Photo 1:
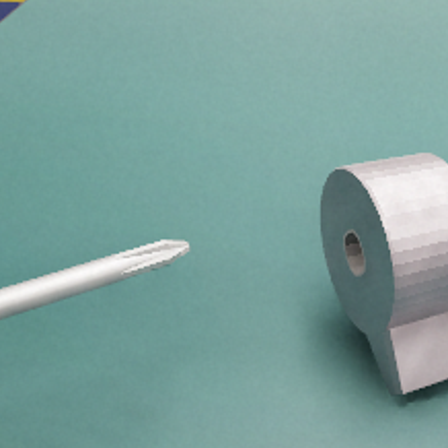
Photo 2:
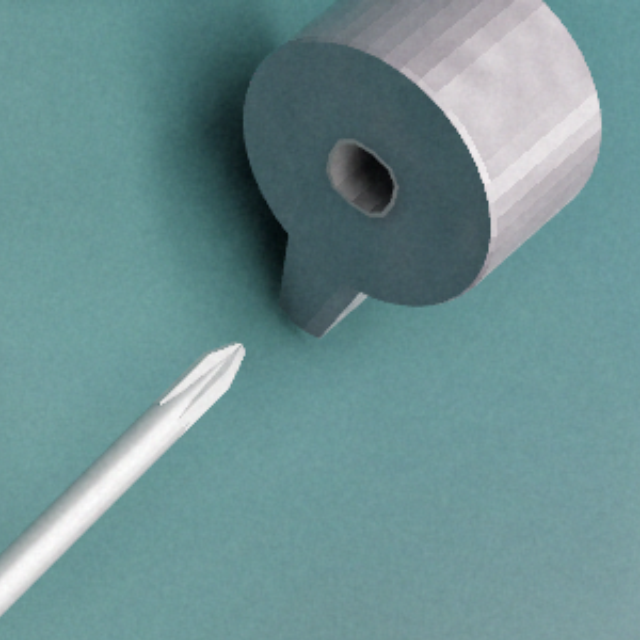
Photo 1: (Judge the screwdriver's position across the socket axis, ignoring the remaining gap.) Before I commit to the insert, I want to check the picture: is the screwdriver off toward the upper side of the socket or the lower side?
It's off toward the upper side in the picture.
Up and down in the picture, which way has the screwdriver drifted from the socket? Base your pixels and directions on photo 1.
Up
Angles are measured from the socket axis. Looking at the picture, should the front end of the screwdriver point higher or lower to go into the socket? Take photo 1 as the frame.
lower
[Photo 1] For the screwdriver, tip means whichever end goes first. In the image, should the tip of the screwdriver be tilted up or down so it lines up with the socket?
down
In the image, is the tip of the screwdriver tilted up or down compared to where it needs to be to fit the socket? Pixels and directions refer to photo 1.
up
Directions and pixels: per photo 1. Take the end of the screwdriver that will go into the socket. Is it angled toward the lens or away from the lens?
Away from the lens
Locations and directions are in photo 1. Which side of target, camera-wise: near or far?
Near.
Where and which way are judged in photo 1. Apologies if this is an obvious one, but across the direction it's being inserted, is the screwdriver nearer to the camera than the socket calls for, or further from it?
nearer
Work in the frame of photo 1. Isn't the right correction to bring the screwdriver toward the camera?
No
